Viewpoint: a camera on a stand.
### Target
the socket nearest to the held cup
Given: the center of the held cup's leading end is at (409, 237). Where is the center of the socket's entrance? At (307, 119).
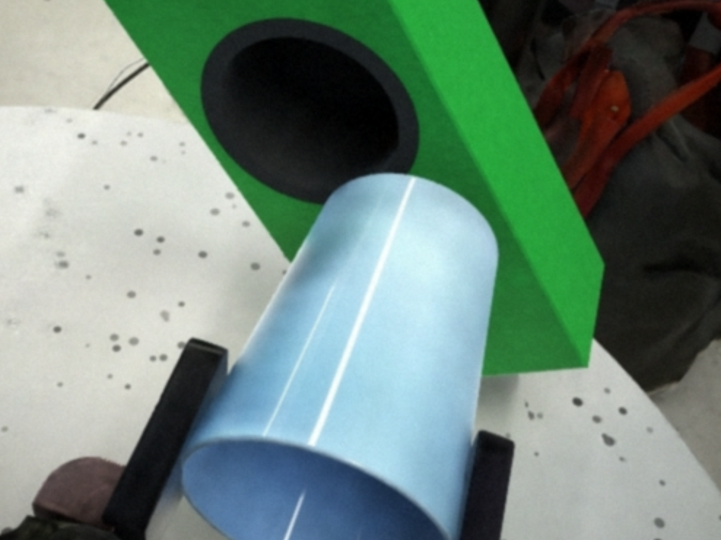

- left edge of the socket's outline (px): (221, 79)
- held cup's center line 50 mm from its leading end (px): (339, 439)
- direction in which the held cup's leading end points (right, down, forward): [0.30, -0.70, 0.65]
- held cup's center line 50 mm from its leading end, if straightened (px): (337, 431)
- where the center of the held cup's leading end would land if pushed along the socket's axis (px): (438, 157)
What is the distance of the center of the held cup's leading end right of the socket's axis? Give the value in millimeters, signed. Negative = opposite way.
31.6
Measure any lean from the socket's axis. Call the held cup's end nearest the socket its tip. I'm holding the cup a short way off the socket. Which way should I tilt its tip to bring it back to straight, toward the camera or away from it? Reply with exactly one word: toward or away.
away
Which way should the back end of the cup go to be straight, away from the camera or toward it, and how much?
Toward the camera, 2 degrees.
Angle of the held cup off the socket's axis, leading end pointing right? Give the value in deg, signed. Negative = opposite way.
-1
